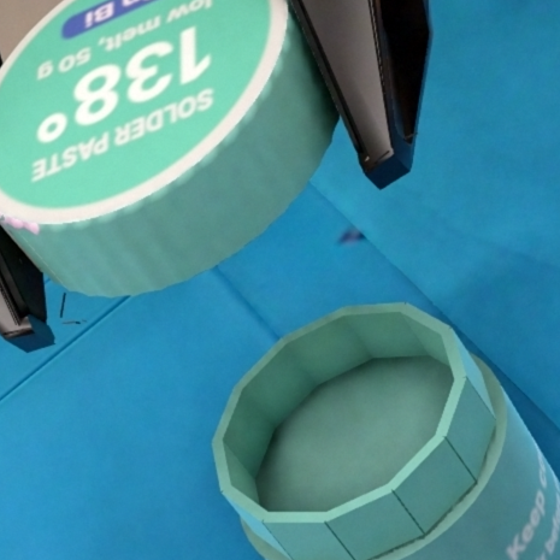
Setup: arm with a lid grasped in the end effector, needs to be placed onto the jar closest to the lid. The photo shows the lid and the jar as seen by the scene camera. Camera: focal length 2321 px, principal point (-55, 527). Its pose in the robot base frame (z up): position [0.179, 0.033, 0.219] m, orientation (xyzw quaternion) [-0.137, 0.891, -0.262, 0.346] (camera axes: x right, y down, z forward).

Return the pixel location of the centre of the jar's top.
(335, 410)

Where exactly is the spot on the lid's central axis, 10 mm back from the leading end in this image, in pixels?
(132, 91)

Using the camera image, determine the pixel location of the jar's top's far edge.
(282, 337)

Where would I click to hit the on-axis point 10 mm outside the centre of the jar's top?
(296, 358)

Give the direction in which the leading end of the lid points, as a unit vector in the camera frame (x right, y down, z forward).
[0.54, 0.53, 0.65]

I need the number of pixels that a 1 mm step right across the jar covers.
8.7

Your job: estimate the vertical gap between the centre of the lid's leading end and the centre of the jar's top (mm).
42.1 mm

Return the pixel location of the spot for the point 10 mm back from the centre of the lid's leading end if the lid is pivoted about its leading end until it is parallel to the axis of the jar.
(132, 89)

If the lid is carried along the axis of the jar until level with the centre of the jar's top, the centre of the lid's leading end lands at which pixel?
(353, 393)

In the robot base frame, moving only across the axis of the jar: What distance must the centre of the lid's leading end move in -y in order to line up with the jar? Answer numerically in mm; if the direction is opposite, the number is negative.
-2.5

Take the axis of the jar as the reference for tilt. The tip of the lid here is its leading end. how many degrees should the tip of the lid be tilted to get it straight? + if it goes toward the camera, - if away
+2°

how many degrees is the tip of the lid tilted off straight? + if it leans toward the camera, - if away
-2°

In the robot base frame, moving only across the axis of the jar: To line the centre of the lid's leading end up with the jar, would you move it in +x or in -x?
+x

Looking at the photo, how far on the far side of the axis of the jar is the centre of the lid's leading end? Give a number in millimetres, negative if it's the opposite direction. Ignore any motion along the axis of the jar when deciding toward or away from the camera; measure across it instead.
0.6

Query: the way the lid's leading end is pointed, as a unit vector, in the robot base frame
[0.02, -0.03, -1.00]

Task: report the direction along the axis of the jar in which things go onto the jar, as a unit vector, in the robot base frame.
[0.00, 0.00, -1.00]
